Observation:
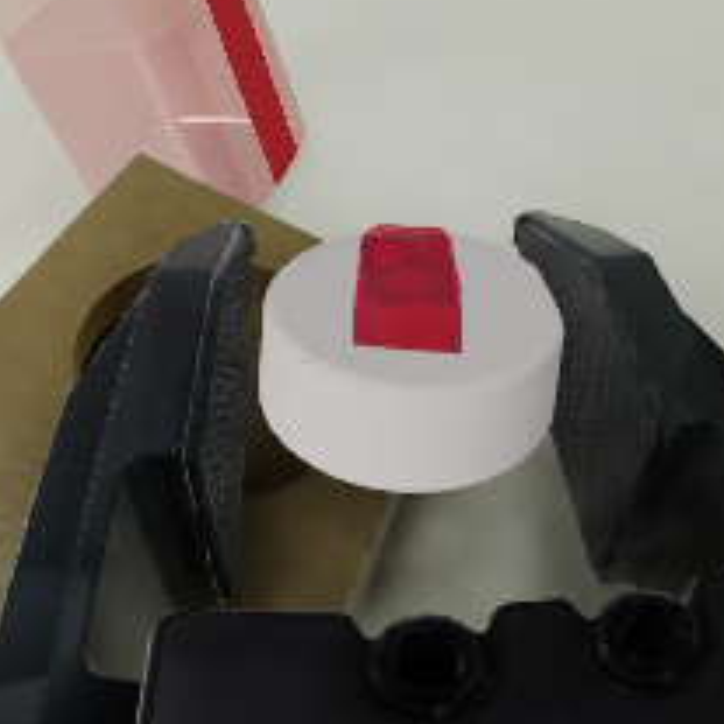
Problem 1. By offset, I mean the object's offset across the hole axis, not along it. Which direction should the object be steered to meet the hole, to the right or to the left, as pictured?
It should be steered to the left.

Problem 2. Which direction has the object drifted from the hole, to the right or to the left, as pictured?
It has drifted to the right.

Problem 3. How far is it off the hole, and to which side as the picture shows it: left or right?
26 mm to the right

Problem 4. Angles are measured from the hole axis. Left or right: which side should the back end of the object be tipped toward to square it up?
Right

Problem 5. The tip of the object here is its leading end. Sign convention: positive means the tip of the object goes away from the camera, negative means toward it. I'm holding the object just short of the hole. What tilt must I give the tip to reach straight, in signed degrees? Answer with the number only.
16.1

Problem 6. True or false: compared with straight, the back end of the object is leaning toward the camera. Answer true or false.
false
